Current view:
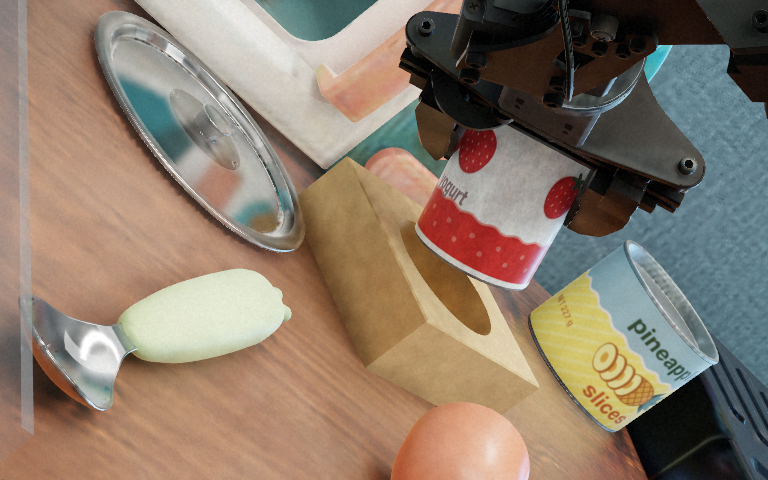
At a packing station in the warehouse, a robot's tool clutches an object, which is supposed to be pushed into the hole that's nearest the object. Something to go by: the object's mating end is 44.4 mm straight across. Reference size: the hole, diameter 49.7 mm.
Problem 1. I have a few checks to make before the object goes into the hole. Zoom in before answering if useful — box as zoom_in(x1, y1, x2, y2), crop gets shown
zoom_in(350, 100, 640, 390)
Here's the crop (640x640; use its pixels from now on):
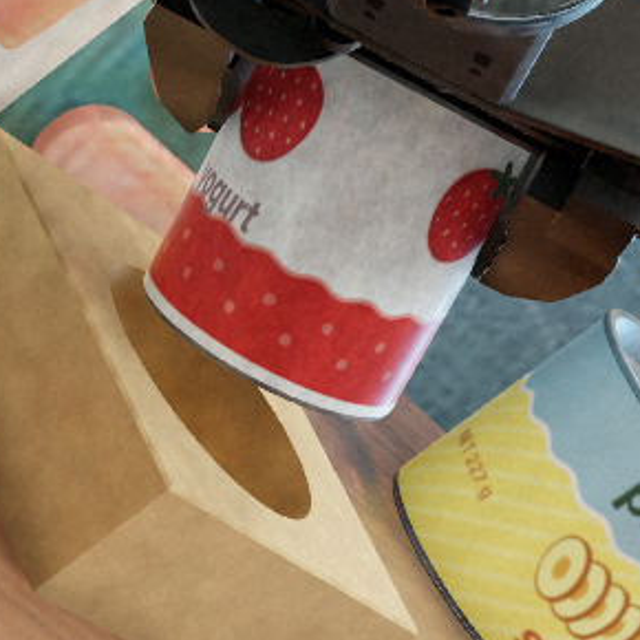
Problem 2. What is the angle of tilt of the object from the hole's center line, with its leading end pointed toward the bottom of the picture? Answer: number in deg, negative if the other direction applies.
23
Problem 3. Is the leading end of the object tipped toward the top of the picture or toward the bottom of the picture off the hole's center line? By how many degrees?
23° down
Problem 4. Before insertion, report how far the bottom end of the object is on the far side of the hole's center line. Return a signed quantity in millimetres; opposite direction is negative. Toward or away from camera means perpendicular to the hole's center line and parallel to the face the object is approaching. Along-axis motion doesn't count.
-0.9
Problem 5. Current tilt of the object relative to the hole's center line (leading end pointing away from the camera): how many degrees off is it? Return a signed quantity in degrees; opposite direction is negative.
3
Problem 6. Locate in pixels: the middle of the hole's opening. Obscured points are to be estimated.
(212, 390)
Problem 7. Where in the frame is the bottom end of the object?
(264, 347)
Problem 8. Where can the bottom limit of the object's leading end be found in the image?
(385, 418)
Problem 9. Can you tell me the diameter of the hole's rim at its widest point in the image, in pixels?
314
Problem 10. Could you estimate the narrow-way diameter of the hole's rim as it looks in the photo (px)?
82
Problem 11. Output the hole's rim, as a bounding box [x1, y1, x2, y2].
[110, 264, 311, 519]
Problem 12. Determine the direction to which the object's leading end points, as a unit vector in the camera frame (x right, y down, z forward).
[-0.45, 0.85, 0.29]
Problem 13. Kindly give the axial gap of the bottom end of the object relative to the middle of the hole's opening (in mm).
11.4
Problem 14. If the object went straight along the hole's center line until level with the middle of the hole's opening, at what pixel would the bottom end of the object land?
(209, 389)
